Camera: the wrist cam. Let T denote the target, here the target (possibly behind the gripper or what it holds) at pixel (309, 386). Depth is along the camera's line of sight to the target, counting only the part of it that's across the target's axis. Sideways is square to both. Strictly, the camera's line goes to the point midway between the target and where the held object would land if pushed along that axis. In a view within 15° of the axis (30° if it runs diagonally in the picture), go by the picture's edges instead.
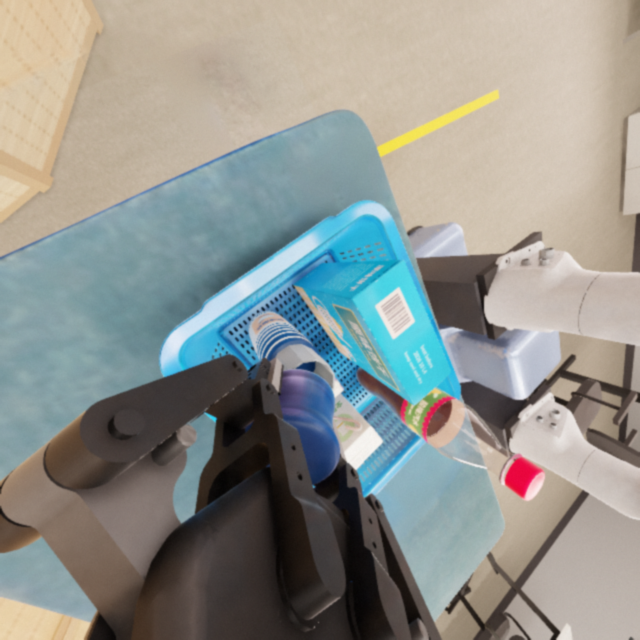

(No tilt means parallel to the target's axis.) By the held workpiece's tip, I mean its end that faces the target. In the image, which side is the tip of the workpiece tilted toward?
Right

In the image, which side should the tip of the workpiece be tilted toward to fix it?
Left

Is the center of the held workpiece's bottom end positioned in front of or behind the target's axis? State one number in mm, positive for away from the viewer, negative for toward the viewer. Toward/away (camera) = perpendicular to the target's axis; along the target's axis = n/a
-6.2

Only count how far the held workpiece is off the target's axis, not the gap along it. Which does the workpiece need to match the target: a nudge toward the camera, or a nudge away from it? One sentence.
It needs a nudge away from the camera.
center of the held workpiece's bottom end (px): (297, 400)
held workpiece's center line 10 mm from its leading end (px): (295, 412)
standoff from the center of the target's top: 13.9 mm
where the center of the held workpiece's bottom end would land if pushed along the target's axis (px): (291, 389)
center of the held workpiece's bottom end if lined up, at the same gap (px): (316, 396)
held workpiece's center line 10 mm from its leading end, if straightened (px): (302, 409)
